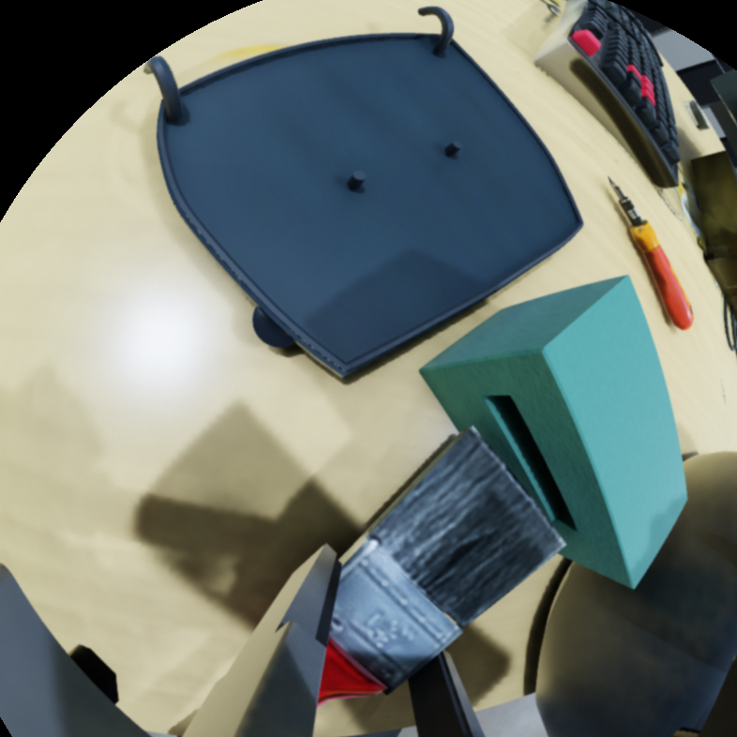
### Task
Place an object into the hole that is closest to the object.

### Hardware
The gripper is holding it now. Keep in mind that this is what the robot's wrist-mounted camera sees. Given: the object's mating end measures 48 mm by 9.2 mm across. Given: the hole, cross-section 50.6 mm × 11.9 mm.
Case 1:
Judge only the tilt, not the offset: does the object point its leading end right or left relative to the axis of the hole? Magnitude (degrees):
Right, 0.7°
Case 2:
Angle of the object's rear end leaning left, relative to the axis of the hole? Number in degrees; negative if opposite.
0.7
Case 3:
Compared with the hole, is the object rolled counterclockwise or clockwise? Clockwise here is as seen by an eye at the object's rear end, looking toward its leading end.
Counterclockwise
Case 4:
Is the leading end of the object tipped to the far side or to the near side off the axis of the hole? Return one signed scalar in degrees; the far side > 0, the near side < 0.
-0.8
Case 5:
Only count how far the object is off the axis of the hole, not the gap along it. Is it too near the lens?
No
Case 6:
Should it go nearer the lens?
Yes
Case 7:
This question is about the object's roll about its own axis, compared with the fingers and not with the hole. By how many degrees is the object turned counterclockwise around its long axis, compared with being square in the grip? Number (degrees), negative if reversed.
3.6
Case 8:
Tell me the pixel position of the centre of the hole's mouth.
x=536, y=469
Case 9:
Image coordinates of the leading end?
x=517, y=488
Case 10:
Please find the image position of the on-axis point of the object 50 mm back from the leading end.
x=396, y=607
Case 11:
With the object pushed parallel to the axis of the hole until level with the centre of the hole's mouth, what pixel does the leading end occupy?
x=526, y=479
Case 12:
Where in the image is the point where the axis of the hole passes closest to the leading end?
x=527, y=479
